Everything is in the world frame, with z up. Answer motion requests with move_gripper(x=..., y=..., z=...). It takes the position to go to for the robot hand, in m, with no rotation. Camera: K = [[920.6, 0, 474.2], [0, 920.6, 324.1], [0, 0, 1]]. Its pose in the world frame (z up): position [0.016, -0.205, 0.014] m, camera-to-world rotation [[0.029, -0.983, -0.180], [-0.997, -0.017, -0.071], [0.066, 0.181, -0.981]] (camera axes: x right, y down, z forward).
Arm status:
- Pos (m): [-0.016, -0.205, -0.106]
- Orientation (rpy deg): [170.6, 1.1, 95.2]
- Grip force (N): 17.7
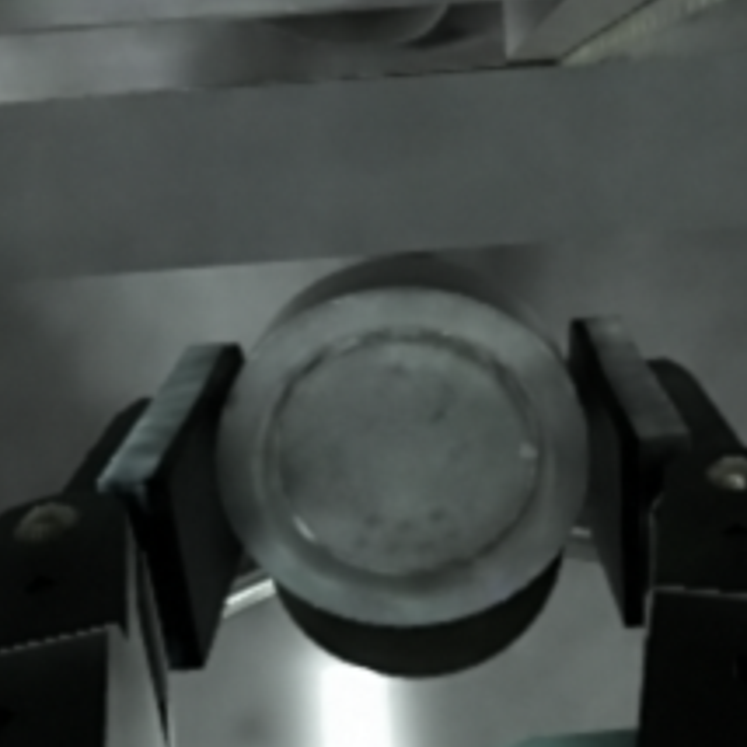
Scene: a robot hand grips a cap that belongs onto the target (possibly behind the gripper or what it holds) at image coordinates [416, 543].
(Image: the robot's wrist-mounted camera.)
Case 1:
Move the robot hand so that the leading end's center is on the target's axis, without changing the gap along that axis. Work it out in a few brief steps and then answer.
Now at [-0.016, -0.205, -0.106]
Move by [-0.020, -0.001, 0.000]
x: -0.016 - 0.020 = -0.036
y: -0.205 - 0.001 = -0.206
z: -0.106 + 0.000 = -0.106
Answer: move_gripper(x=-0.036, y=-0.206, z=-0.106)
